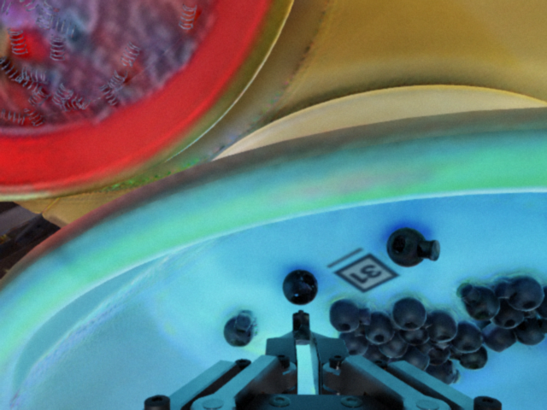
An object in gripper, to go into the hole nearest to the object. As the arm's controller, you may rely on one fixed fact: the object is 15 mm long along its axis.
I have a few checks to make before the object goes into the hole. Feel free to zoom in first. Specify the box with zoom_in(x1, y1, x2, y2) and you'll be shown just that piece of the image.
zoom_in(260, 260, 360, 360)
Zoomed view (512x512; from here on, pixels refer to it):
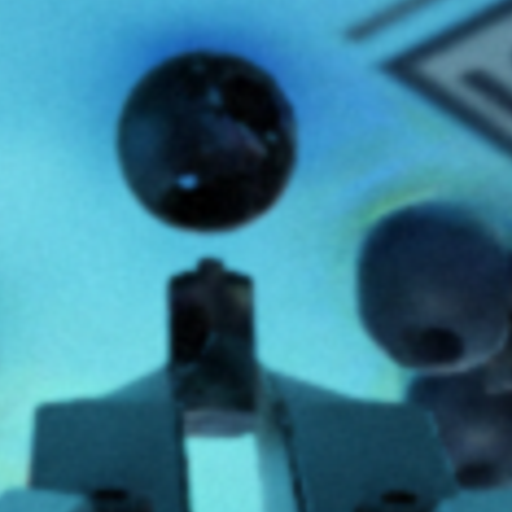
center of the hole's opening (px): [207, 201]
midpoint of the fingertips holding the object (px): [211, 381]
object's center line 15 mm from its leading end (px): [214, 420]
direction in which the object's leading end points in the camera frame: [0.00, -0.84, 0.54]
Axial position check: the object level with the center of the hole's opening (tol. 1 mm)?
no
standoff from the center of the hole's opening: 7.7 mm
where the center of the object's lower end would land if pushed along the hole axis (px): [208, 192]
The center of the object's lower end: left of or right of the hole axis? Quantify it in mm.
right, 0.1 mm
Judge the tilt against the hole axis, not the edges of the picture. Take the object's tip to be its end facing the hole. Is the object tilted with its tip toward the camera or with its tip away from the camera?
It's tilted 12° with its tip toward the camera.
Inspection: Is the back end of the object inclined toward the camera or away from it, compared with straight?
The back end is inclined 12° away from the camera.
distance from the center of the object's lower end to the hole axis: 1.6 mm
